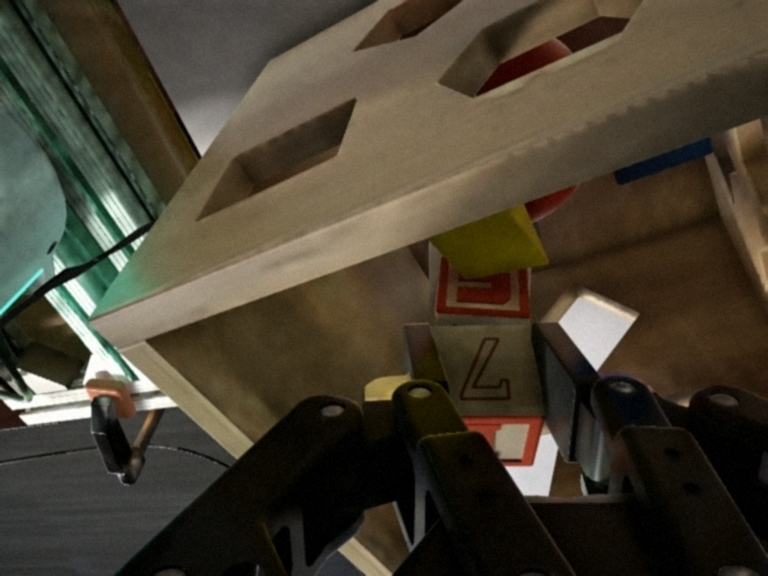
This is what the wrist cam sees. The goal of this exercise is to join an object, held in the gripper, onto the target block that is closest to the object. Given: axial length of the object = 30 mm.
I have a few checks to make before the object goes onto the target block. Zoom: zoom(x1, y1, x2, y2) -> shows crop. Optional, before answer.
zoom(330, 160, 600, 430)
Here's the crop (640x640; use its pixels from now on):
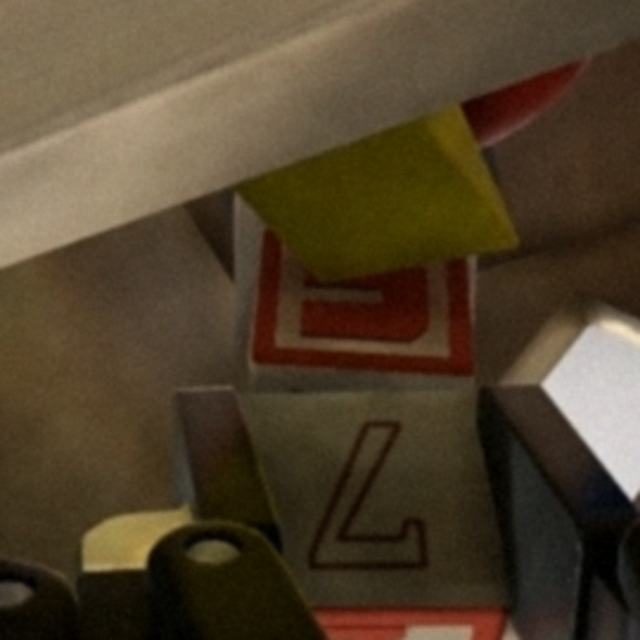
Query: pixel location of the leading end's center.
(350, 457)
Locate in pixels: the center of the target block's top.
(355, 446)
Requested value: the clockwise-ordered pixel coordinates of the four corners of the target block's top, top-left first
(247, 360), (477, 374), (454, 526), (246, 511)
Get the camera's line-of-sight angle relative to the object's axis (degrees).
56°
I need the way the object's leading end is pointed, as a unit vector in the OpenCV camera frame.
[0.04, -0.76, 0.65]
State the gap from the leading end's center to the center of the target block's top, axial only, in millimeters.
11.4 mm
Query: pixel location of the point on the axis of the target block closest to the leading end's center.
(353, 509)
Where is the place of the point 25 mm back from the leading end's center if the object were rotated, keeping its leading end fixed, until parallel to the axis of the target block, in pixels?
(345, 614)
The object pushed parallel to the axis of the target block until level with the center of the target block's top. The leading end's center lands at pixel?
(352, 395)
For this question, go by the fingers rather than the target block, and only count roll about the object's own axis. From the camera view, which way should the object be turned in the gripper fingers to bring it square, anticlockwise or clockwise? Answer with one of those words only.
clockwise
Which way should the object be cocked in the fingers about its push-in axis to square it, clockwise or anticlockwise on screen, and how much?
clockwise, 5°
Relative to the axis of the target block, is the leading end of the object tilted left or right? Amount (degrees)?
left, 5°
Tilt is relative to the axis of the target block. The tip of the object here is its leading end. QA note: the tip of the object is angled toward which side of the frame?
Left
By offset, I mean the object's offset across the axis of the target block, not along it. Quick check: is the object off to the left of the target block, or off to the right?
It's off to the left.
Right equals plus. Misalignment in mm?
-0.6 mm
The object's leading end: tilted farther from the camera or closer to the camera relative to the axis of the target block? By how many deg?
closer, 9°
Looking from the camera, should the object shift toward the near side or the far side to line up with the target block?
Far side
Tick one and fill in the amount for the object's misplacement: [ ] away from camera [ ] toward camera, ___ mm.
Toward camera, 9.9 mm
